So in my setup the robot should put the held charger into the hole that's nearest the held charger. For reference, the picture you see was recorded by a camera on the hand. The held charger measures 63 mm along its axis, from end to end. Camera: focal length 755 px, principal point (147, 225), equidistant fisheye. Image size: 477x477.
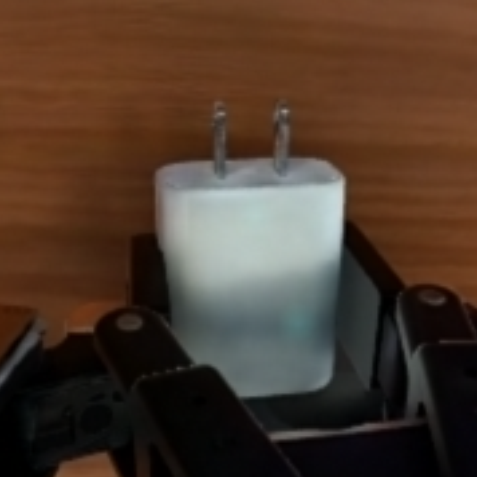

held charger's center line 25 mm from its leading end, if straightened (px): (264, 275)
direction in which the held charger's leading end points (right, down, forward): [0.04, 0.94, 0.33]
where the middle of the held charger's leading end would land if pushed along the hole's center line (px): (243, 387)
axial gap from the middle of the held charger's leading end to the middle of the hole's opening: 4 mm
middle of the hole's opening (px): (346, 400)
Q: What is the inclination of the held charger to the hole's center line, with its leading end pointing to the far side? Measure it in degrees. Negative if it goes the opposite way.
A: -2
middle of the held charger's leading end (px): (246, 371)
